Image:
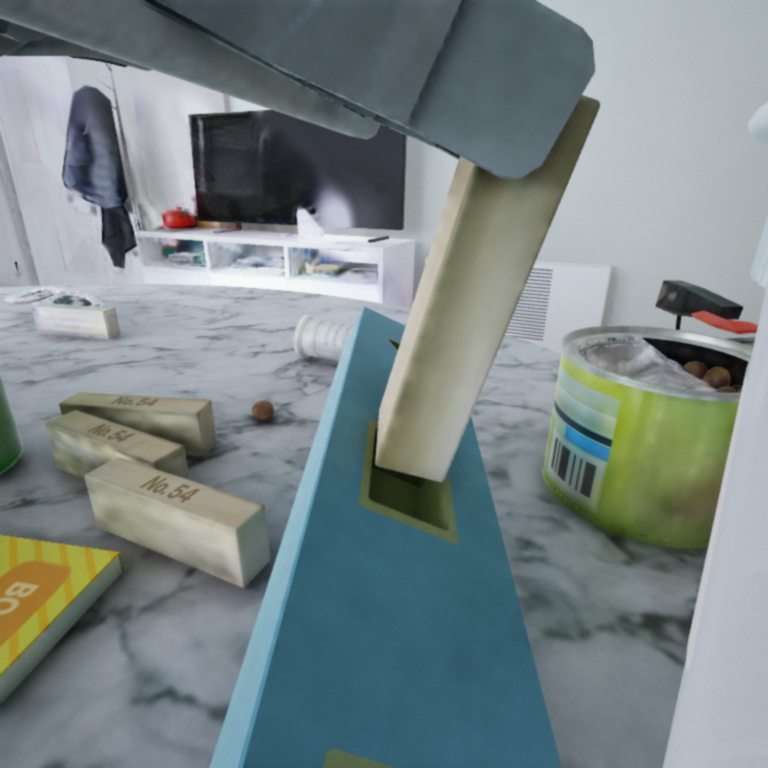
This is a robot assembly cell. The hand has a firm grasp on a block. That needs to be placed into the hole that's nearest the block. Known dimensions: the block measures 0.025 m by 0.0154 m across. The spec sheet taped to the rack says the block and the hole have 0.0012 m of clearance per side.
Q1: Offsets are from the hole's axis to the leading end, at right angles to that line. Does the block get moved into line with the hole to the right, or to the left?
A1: right
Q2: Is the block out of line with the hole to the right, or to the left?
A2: left
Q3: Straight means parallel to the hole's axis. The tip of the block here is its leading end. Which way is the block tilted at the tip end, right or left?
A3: Right
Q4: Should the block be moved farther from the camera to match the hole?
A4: No
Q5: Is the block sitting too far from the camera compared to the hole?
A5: Yes
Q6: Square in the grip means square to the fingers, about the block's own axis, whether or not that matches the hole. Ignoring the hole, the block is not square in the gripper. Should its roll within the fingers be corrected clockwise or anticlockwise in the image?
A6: Clockwise
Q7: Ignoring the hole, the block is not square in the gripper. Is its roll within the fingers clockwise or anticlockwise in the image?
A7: Anticlockwise
